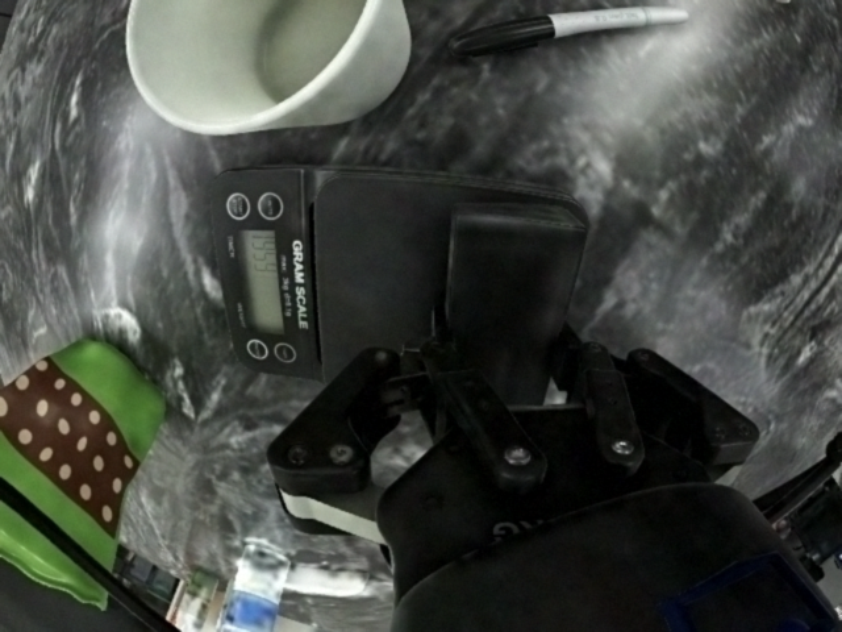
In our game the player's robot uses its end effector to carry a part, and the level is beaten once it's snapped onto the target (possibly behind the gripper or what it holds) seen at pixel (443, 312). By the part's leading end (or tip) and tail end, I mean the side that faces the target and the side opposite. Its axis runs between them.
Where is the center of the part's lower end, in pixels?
[492, 329]

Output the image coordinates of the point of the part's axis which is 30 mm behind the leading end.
[502, 367]

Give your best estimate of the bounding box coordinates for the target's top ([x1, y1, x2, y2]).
[312, 173, 596, 414]

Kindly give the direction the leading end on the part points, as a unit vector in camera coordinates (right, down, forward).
[0.02, -0.49, 0.87]

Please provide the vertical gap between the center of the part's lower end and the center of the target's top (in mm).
7.8 mm

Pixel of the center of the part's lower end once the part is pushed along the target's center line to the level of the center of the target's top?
[490, 321]

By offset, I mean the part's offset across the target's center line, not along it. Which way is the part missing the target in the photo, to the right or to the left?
It's missing it to the right.

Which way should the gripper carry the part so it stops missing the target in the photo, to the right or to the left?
It should carry it to the left.

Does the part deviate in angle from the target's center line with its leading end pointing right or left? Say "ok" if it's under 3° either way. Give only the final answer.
ok

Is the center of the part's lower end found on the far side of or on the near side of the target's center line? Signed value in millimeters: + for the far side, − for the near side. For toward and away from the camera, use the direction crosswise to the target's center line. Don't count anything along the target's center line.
8.3

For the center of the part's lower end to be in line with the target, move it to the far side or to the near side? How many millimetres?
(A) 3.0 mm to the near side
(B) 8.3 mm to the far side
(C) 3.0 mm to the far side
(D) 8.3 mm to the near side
D

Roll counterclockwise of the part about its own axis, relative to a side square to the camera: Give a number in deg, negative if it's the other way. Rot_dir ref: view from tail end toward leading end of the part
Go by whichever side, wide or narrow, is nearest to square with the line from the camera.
-21

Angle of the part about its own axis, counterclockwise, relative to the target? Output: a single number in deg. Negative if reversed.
2

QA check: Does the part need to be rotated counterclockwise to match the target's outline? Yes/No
No

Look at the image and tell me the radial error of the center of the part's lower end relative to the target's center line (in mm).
24.2 mm
